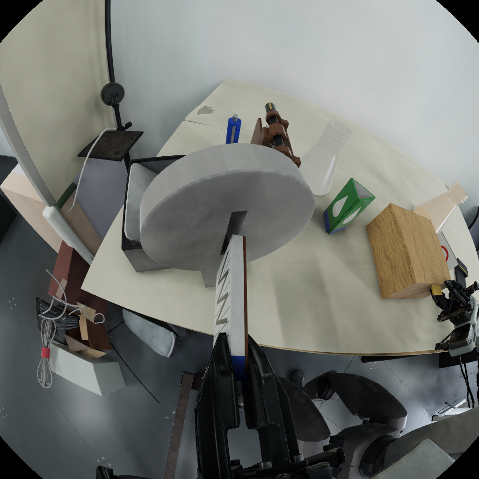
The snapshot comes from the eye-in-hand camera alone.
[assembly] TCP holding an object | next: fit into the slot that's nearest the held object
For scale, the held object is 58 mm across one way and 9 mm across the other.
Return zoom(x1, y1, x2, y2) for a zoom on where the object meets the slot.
zoom(120, 140, 360, 380)
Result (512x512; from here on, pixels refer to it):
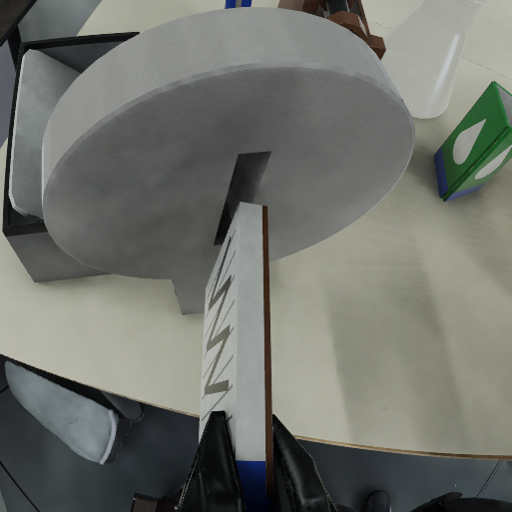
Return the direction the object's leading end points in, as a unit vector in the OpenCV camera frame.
[0.00, -0.79, 0.61]
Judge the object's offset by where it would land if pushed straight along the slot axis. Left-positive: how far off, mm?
5.9 mm
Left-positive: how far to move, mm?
-5.9 mm
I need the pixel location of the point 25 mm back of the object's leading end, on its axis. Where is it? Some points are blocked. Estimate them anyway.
[230, 316]
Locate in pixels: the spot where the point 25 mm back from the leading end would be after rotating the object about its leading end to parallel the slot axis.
[249, 318]
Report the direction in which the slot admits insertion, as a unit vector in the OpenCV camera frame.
[-0.25, -0.86, 0.44]
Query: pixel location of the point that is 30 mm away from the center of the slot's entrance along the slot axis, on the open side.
[260, 289]
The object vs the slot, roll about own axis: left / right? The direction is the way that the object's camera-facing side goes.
Right
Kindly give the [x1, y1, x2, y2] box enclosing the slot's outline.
[213, 150, 271, 245]
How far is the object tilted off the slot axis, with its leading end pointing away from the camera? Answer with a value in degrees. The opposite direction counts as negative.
11
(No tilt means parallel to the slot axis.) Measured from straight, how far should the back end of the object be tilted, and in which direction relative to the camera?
11°, away from the camera
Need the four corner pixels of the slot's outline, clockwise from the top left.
[238, 153], [271, 150], [237, 242], [213, 245]
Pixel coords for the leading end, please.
[232, 252]
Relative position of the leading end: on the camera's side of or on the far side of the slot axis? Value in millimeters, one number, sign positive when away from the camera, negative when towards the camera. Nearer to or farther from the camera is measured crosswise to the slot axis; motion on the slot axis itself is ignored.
16.0
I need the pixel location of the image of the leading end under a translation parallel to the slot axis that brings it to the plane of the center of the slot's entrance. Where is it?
[226, 229]
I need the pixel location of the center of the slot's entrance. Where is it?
[237, 205]
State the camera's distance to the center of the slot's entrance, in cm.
15.2 cm
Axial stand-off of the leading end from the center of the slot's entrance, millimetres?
9.2 mm
